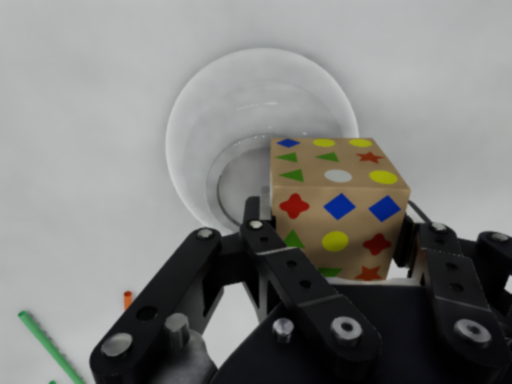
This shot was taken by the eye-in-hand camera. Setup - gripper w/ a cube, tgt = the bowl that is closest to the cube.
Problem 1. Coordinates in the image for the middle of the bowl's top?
(266, 193)
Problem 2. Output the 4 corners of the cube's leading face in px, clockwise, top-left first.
(270, 137), (372, 136), (357, 220), (269, 219)
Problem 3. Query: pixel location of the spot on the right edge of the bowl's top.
(326, 179)
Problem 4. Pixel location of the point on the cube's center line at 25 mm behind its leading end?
(323, 204)
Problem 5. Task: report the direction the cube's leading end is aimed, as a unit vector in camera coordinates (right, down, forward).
[0.03, -0.50, 0.87]
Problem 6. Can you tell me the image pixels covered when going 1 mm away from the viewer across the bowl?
1.4
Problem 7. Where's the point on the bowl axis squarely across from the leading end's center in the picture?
(266, 199)
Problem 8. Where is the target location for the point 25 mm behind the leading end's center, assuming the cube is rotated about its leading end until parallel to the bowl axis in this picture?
(326, 204)
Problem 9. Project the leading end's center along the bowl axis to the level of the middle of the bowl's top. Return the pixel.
(314, 176)
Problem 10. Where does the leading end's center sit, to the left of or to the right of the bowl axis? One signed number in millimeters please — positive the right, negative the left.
30.6
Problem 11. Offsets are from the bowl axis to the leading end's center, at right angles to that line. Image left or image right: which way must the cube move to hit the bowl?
Image left
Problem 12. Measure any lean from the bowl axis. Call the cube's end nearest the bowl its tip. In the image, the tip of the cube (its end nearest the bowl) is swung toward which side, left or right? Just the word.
right
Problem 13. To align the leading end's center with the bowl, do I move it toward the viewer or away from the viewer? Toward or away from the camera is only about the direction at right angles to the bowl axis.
away
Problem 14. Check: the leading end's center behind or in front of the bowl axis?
in front
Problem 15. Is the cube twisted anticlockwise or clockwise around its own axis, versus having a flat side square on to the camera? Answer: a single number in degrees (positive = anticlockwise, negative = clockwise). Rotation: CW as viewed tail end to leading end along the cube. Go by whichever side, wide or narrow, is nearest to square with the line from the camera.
-19.0
